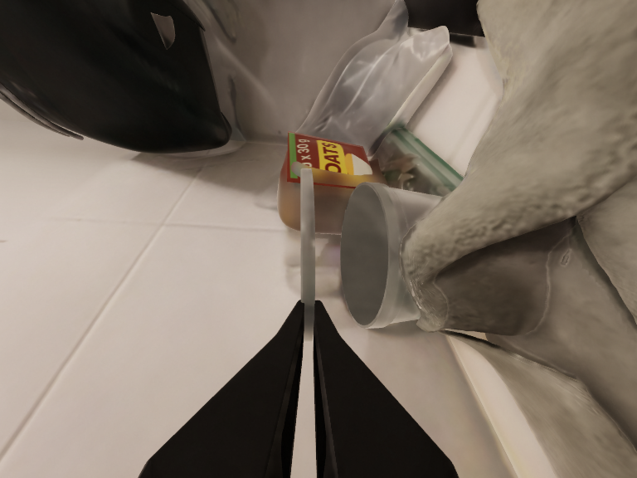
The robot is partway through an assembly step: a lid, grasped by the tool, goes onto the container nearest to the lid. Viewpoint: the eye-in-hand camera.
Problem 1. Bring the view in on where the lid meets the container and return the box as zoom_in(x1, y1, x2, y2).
zoom_in(190, 70, 530, 410)
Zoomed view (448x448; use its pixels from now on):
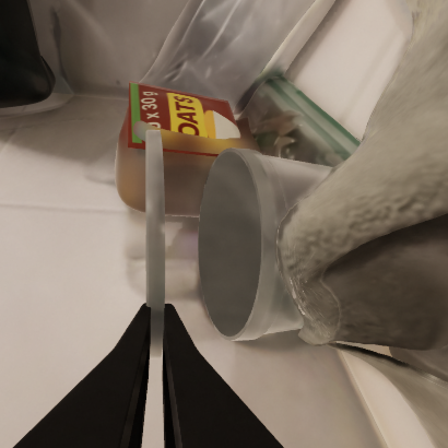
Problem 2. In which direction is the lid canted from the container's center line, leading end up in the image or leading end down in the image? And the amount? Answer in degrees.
Up, 1°
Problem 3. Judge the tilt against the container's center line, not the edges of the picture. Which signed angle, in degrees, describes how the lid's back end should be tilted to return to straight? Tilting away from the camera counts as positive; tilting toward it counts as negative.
-3°
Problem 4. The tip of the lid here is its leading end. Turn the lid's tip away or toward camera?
away
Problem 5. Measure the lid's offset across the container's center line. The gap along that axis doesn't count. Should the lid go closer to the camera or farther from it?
Farther
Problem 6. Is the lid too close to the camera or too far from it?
Too close
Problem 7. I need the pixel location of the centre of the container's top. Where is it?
x=219, y=241
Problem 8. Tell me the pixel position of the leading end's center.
x=157, y=241
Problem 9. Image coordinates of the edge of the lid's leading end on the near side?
x=165, y=241
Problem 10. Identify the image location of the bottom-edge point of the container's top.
x=219, y=335
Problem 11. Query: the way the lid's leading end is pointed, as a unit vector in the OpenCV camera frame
[1.00, 0.00, 0.09]
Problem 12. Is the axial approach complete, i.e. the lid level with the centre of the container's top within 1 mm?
No
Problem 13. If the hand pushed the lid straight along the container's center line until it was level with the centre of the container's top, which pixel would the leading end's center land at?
x=225, y=242
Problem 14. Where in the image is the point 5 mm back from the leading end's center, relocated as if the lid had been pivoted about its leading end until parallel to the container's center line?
x=148, y=240
